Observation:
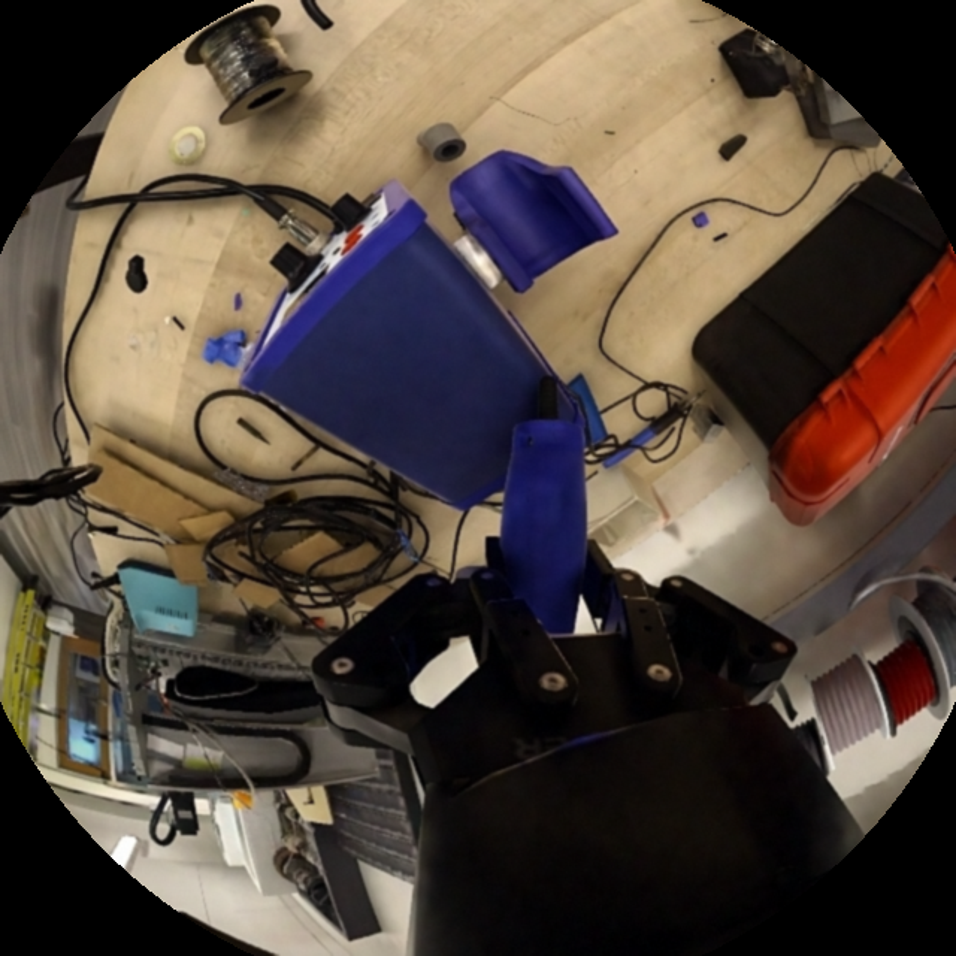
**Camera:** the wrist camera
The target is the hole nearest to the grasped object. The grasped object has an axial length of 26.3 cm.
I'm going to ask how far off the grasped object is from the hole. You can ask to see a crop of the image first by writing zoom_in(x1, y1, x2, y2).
zoom_in(340, 80, 780, 520)
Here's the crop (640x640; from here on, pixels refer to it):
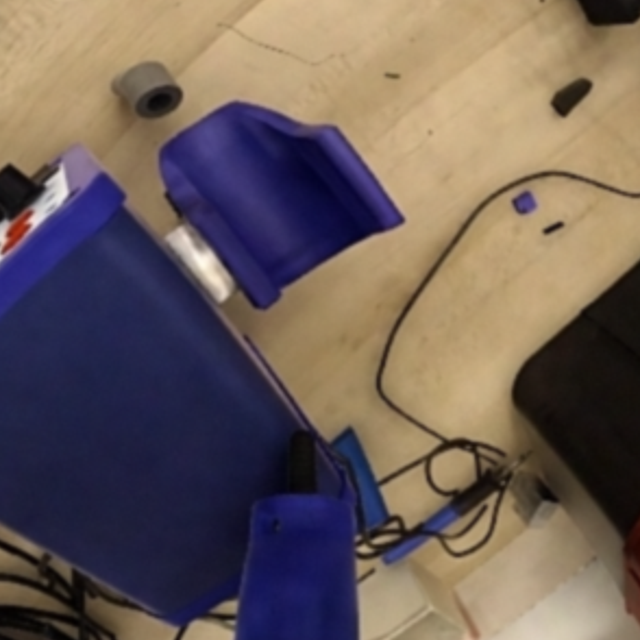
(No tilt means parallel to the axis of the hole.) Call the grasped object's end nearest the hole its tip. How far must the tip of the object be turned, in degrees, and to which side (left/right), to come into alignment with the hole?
21 degrees, left
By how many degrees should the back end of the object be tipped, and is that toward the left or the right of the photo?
21°, toward the right.
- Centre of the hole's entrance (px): [159, 102]
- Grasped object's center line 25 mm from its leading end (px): [301, 509]
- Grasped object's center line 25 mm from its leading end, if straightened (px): [333, 506]
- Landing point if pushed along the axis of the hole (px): [142, 118]
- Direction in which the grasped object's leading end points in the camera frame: [0.06, -0.99, 0.08]
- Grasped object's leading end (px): [302, 431]
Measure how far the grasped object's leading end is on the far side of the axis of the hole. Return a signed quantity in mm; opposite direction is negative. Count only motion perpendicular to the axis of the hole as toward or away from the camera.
4.4
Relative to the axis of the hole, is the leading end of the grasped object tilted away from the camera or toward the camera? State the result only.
Away
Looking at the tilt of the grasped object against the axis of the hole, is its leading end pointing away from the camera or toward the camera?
Away
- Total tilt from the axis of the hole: 29 degrees
